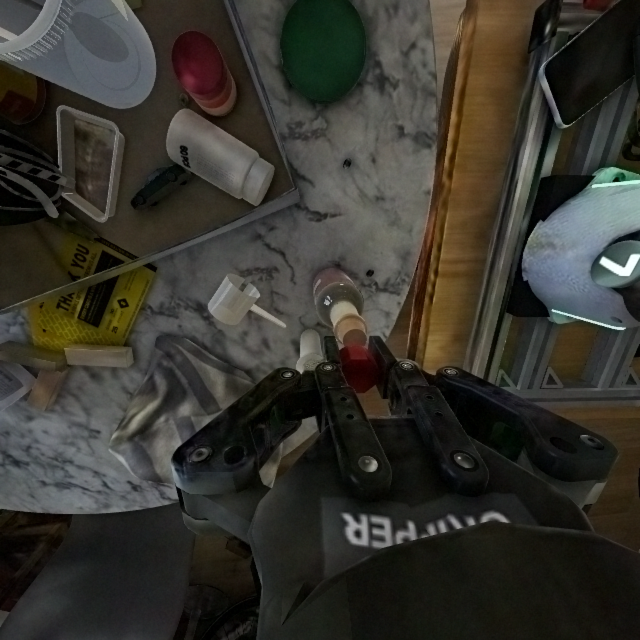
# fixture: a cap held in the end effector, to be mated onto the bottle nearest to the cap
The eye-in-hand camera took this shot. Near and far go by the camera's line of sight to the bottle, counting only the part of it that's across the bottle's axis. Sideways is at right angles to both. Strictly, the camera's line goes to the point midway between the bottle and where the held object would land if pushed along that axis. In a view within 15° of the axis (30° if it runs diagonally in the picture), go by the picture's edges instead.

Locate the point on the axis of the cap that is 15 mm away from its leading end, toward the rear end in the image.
(357, 377)
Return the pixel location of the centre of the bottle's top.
(354, 340)
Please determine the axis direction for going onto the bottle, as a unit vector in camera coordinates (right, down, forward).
[-0.06, -0.34, 0.94]
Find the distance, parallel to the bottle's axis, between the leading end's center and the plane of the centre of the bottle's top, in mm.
34.4 mm
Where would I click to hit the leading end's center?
(353, 361)
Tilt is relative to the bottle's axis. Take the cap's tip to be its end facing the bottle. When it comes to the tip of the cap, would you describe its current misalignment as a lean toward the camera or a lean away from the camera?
Toward
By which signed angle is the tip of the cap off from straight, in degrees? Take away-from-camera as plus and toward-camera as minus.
-4.7°
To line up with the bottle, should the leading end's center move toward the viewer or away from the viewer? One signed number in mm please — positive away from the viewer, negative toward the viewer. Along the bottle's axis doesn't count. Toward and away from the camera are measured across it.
+4.1
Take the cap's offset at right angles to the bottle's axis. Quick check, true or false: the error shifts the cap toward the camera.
True
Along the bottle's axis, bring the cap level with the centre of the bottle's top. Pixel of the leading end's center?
(344, 338)
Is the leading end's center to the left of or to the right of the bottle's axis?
left
